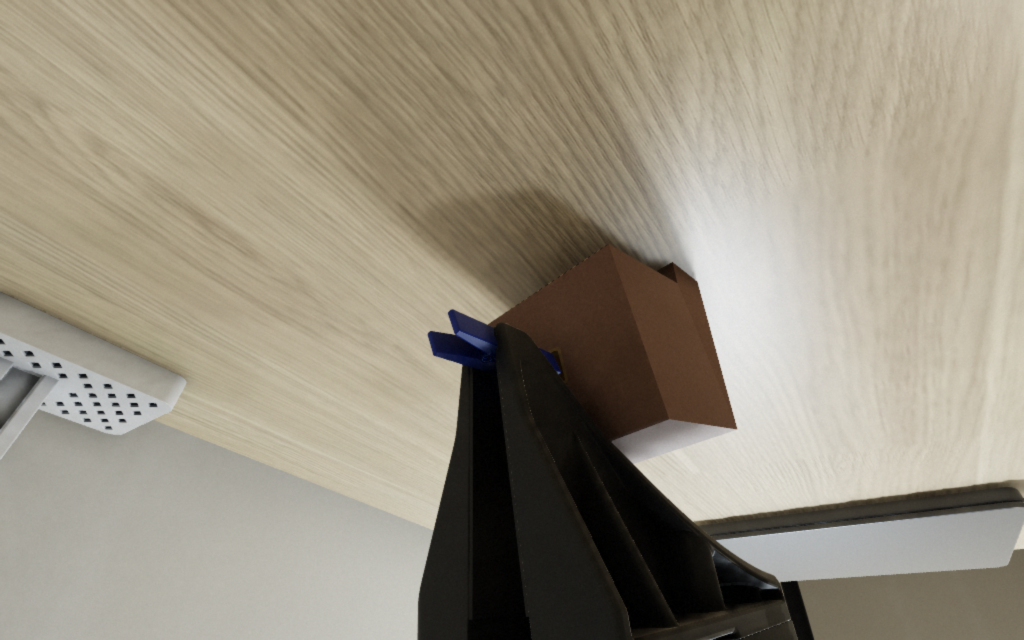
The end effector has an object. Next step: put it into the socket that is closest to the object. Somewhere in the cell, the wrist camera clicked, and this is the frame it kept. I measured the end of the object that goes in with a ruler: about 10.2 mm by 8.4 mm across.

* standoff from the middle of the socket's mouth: 6.9 mm
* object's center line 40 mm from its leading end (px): (455, 336)
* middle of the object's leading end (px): (547, 371)
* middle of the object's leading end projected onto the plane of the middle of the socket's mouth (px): (561, 374)
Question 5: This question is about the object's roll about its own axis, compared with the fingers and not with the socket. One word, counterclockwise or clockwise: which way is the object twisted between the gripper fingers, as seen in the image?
counterclockwise
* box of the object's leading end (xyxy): [533, 353, 562, 389]
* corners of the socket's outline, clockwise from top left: (528, 365), (557, 349), (565, 382), (535, 397)
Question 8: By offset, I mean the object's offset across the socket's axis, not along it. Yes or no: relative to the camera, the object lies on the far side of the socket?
No
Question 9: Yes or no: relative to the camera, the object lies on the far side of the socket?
No
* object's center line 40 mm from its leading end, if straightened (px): (449, 350)
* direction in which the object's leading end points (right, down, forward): [0.66, 0.30, 0.69]
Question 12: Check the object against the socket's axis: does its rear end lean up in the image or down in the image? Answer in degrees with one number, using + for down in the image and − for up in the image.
-5
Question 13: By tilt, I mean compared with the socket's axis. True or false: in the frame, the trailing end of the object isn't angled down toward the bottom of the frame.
True
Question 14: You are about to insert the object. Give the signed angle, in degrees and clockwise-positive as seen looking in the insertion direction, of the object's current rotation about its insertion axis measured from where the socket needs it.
-15°
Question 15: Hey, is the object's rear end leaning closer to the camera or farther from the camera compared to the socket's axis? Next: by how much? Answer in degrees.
closer, 1°
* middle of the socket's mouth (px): (546, 373)
